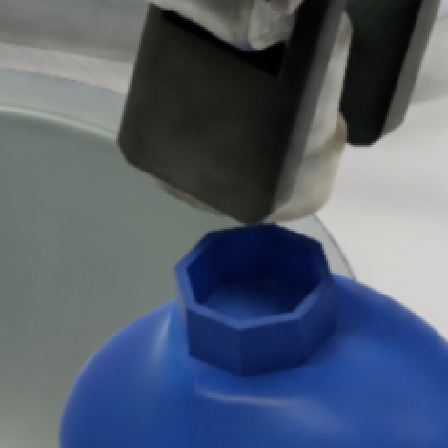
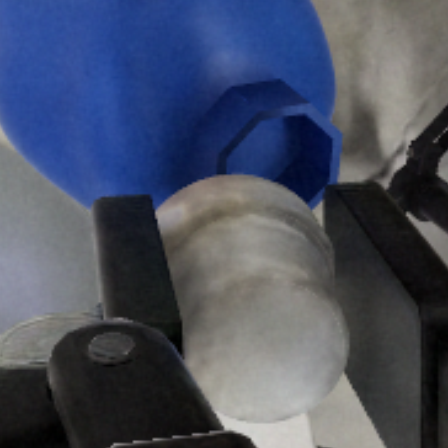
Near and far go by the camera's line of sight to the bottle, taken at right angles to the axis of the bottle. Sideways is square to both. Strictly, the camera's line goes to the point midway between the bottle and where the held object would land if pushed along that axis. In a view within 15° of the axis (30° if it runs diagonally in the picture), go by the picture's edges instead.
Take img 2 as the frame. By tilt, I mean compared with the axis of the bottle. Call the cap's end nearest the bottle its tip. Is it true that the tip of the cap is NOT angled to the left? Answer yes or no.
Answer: yes
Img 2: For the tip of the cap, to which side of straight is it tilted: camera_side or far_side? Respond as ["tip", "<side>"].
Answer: ["tip", "far_side"]
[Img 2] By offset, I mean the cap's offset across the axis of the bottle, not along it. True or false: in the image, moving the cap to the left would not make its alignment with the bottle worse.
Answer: False
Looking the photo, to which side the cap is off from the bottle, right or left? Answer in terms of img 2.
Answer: Left
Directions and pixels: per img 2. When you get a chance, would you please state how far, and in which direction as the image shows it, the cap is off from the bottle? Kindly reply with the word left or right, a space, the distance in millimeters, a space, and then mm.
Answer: left 13 mm
